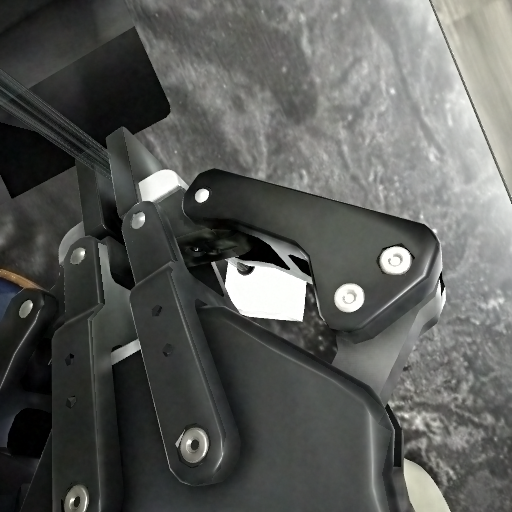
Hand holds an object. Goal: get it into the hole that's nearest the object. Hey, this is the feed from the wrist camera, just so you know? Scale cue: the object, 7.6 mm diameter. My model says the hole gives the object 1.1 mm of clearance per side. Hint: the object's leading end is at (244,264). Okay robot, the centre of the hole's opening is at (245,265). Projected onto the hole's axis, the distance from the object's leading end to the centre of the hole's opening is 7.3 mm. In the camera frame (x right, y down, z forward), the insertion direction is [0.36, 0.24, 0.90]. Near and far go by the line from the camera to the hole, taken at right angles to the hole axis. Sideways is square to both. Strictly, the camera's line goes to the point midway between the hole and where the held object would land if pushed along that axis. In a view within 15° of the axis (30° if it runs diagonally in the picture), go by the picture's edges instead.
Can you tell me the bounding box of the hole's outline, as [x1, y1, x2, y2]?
[237, 257, 254, 274]

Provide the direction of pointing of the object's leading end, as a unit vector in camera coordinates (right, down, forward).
[0.37, 0.30, 0.88]

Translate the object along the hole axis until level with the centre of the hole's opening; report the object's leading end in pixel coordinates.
(249,267)

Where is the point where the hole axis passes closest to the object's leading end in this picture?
(240,262)

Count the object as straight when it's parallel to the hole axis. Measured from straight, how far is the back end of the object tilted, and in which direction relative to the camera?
2.7°, away from the camera

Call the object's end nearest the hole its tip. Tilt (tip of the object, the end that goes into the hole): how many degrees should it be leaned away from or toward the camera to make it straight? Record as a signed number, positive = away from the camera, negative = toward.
2.7°

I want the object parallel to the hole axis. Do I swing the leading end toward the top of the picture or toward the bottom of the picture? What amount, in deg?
2.9° up

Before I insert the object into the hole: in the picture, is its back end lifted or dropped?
Lifted

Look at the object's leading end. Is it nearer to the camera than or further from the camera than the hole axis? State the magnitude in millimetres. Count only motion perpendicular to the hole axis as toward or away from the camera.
2 mm nearer

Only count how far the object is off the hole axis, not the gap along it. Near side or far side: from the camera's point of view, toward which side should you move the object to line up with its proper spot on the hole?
Far side
